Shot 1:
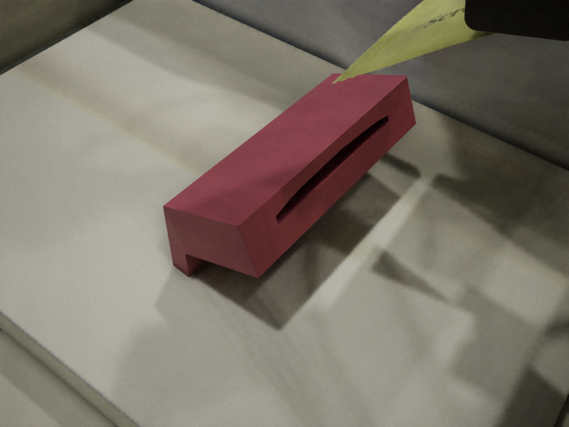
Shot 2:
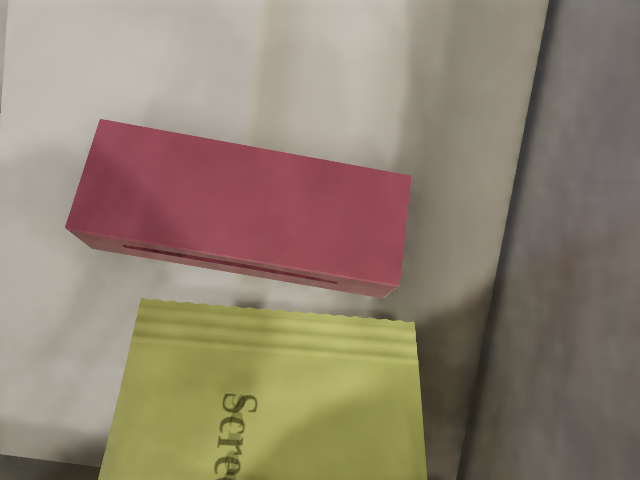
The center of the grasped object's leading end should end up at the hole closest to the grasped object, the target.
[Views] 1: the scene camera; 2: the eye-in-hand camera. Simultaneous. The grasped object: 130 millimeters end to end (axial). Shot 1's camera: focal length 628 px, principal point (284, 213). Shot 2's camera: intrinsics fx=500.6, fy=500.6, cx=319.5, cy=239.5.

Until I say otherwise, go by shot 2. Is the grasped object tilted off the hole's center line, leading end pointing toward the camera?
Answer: no
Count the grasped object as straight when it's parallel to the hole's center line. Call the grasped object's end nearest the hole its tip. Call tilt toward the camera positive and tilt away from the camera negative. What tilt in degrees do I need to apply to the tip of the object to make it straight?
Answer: +12°
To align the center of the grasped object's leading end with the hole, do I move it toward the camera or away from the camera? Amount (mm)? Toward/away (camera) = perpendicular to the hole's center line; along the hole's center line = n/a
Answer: away, 36 mm
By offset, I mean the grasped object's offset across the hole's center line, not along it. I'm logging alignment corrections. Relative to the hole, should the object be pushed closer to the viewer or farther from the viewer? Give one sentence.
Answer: It should be pushed farther from the viewer.
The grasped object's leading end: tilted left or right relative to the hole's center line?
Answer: left
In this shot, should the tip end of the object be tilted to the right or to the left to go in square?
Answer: It should be tilted to the right.
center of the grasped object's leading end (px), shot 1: (382, 36)
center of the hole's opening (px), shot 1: (336, 162)
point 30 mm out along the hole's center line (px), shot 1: (418, 174)
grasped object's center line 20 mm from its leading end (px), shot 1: (444, 17)
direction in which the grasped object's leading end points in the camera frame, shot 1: [-0.71, 0.05, 0.71]
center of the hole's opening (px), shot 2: (231, 263)
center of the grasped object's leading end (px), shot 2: (280, 308)
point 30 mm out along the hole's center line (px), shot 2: (208, 371)
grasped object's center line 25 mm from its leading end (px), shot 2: (268, 435)
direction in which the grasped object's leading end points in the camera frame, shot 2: [0.05, -0.88, 0.48]
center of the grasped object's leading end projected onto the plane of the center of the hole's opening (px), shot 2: (292, 239)
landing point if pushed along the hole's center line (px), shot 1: (339, 37)
